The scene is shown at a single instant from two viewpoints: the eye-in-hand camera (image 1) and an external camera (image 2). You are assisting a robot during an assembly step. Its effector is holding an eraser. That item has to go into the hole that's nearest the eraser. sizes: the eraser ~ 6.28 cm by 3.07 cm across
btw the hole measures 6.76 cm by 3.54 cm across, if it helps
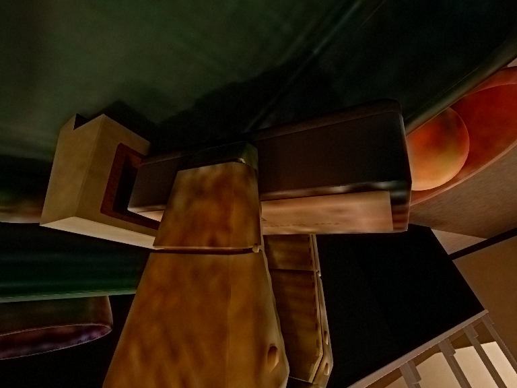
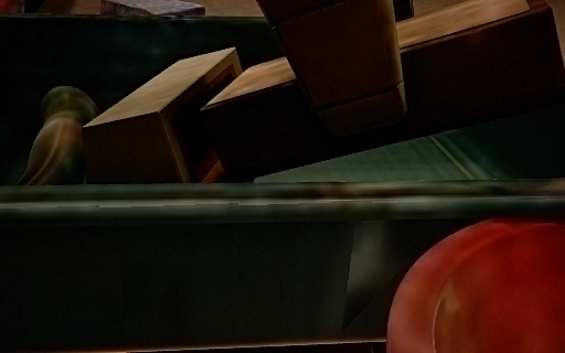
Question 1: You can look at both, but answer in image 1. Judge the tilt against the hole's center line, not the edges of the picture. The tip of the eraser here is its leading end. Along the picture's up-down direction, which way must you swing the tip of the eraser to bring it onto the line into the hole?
Downward

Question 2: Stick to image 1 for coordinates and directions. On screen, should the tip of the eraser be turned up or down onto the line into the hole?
down

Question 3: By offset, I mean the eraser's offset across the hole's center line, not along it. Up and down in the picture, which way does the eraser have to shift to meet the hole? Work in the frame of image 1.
Up

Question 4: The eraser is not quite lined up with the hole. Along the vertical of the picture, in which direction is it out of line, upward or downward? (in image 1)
Downward

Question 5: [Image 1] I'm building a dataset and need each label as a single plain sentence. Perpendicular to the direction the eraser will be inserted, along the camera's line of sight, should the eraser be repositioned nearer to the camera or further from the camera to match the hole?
It should be repositioned further from the camera.

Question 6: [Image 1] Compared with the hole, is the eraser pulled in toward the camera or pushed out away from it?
Pulled in

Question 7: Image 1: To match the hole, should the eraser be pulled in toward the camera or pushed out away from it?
Pushed out
